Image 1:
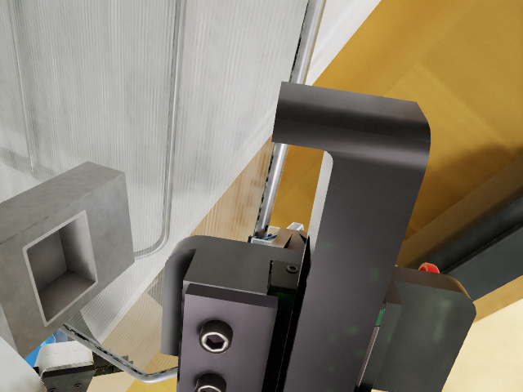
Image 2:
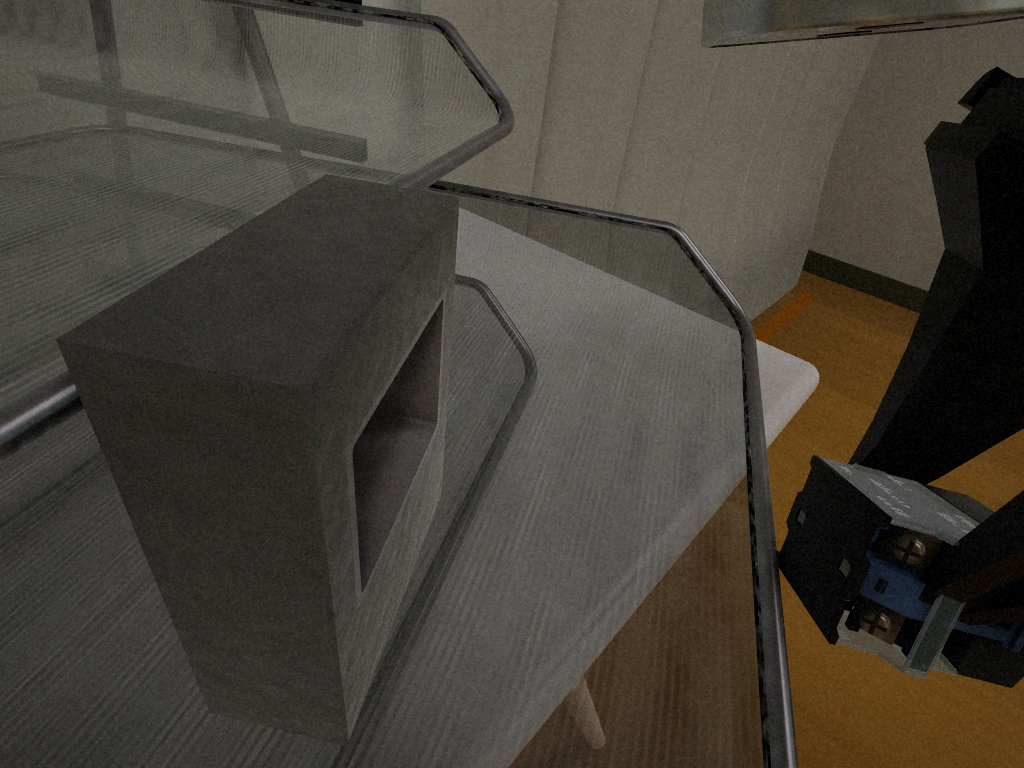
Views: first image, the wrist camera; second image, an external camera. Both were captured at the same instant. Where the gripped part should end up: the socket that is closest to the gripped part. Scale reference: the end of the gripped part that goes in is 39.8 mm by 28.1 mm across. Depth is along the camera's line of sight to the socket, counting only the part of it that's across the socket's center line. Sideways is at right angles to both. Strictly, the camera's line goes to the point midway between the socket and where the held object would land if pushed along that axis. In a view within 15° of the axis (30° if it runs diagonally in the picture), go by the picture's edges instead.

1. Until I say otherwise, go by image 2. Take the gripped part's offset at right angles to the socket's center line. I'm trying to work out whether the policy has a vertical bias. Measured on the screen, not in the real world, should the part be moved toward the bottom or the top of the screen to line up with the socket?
Top
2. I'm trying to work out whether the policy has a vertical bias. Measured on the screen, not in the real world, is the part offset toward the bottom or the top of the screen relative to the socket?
Bottom
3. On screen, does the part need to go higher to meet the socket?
Yes
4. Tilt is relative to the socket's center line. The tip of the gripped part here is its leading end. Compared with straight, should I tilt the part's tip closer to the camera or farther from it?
Farther from the camera.
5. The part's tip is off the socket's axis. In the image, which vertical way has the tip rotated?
Up
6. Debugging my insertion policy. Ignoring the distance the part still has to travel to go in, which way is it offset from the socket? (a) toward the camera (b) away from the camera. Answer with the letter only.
b
